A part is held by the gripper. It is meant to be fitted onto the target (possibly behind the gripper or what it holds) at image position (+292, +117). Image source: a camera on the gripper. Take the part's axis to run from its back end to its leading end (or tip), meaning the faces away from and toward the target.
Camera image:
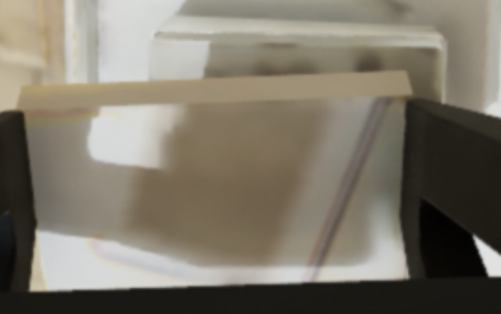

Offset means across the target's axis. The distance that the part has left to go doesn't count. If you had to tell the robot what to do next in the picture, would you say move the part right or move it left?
I'd say move it right.
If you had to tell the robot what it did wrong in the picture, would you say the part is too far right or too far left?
I'd say it's too far left.
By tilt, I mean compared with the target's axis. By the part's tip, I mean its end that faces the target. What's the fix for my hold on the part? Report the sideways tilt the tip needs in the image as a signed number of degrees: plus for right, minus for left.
11°
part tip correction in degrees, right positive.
11
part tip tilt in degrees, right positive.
-11
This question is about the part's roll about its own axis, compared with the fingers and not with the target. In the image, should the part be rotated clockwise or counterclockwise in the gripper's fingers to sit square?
clockwise
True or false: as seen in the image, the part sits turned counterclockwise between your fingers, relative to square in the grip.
True
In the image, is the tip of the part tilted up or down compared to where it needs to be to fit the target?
up
